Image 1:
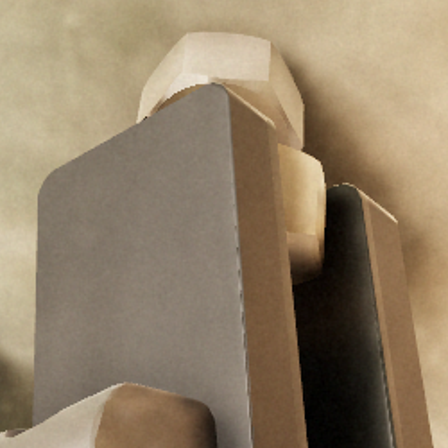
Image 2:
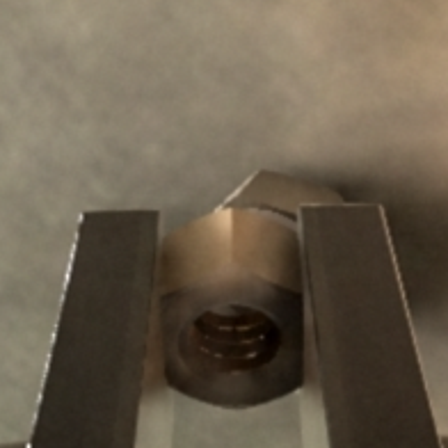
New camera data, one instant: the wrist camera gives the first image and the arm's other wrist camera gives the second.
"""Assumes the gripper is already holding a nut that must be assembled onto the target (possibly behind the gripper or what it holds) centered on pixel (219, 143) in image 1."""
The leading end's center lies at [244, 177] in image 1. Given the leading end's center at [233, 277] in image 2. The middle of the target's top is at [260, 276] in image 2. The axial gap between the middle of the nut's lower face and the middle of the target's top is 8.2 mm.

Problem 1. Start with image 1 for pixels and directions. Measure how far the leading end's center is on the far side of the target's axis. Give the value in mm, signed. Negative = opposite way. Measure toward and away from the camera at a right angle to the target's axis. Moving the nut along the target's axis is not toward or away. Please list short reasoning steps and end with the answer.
Image 1: leading end at [244, 177], target at [219, 143]
Image 2: leading end at [233, 277], target at [260, 276]
Let g be the gap along the axis, d the offset away from image 1's camera, and s the offset to the right in image 1
s ≈ 2.6 mm
In image 1 it looks 2.9 mm out along the axis: 0.58 g + 0.82 d - 0.01 s = 2.9
In image 2 it looks -1.8 mm across the axis (right is positive): 0.99 d + 0.16 s = -1.8
Solving: g = 8.2 mm, d = -2.2 mm
=> -2.2
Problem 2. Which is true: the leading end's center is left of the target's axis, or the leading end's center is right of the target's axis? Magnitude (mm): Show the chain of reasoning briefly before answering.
Leading end at [244, 177], target at [219, 143]
Gap along the axis ≈ 8.2 mm
Pushed straight on, it lands at [247, 126]
Its miss has a component of 27.2 px right
Scale that way ≈ 10.49 px/mm
Offset = 27.2 / 10.49 = 2.6 mm
=> 2.6 mm right
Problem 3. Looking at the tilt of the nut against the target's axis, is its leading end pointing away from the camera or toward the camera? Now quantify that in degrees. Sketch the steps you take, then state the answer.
Leading end at [244, 177]
10 mm back along its center line: [236, 278]
If it were straight, that would be at [238, 248]
The difference has a component of 35.6 px away from the camera
At about 8.99 px/mm, that's 35.6 / 8.99 = 4.0 mm
Its back end leans asin(4.0 / 10) = 24° that way, so its leading end points toward the camera
=> 24° toward
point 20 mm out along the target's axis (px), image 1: [204, 279]
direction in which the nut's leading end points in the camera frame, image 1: [0.08, -0.87, 0.49]
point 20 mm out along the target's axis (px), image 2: [187, 373]
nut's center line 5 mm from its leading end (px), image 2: [233, 315]
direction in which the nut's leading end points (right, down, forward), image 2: [0.10, -0.58, 0.81]
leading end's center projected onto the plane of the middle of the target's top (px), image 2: [261, 243]
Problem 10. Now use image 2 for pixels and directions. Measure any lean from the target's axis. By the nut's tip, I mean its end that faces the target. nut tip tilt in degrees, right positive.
-18
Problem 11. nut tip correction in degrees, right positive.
18
